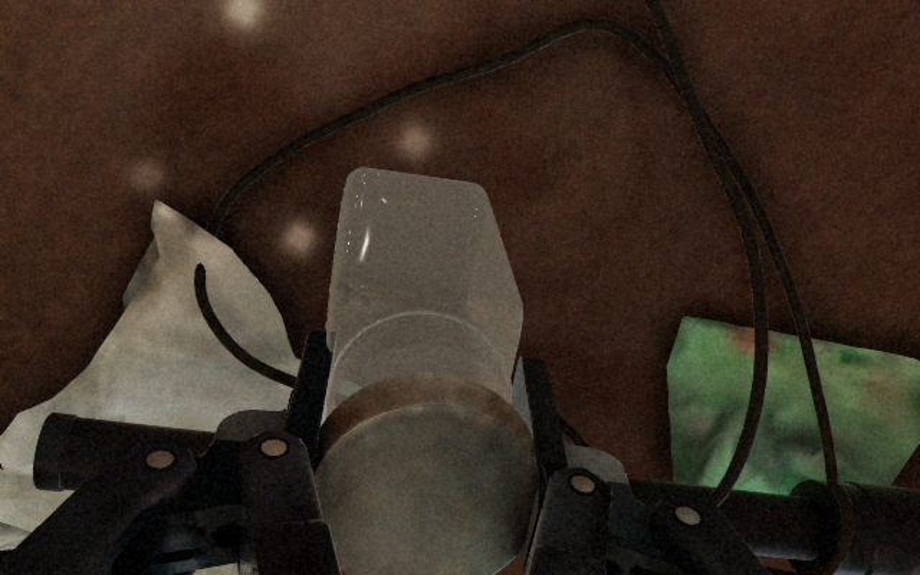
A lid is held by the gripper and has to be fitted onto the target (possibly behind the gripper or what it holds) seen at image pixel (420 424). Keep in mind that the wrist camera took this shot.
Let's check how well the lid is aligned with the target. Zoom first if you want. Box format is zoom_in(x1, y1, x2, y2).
zoom_in(320, 205, 690, 575)
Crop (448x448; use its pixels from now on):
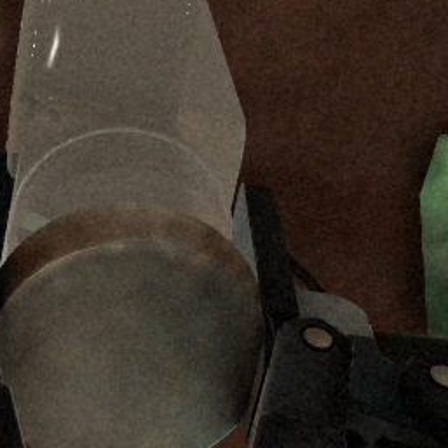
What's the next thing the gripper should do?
Shift the lid 7.7 mm nearer to the camera. Then push it straight on.
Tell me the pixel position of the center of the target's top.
(121, 265)
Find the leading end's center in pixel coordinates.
(124, 323)
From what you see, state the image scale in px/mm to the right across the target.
6.1
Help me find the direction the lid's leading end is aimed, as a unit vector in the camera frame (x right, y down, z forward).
[-0.06, -0.40, 0.91]
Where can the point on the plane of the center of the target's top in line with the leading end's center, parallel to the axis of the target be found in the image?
(123, 305)
